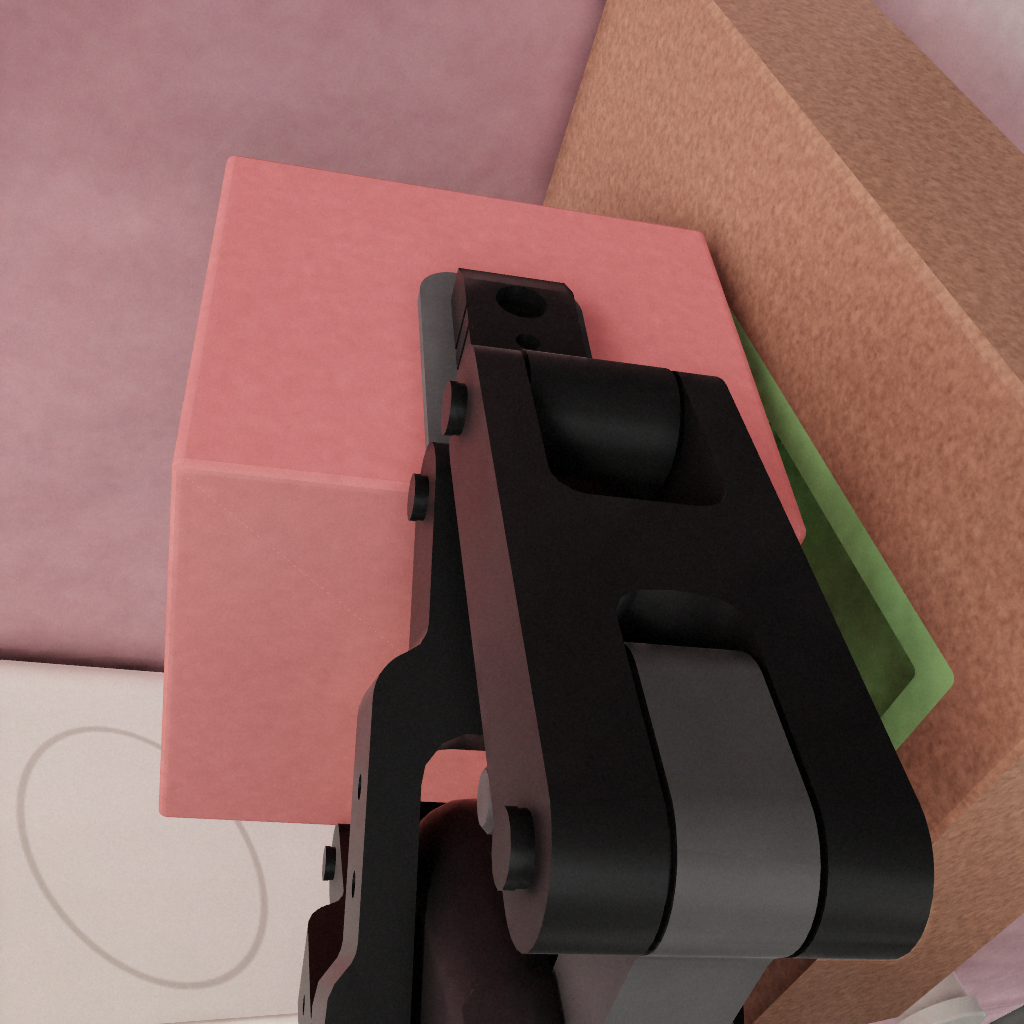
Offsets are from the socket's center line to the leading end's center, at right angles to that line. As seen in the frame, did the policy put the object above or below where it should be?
Above
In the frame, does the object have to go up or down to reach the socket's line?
It has to go down in the frame.
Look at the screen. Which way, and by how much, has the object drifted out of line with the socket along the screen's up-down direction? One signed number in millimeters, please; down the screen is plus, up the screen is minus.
-16.2 mm
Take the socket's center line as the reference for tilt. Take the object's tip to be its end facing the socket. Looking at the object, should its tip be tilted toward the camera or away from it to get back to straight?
away
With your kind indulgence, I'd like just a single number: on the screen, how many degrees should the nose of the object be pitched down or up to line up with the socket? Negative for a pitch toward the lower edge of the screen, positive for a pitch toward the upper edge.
+8°
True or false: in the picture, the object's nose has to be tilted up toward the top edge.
True
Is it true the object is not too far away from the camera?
Yes
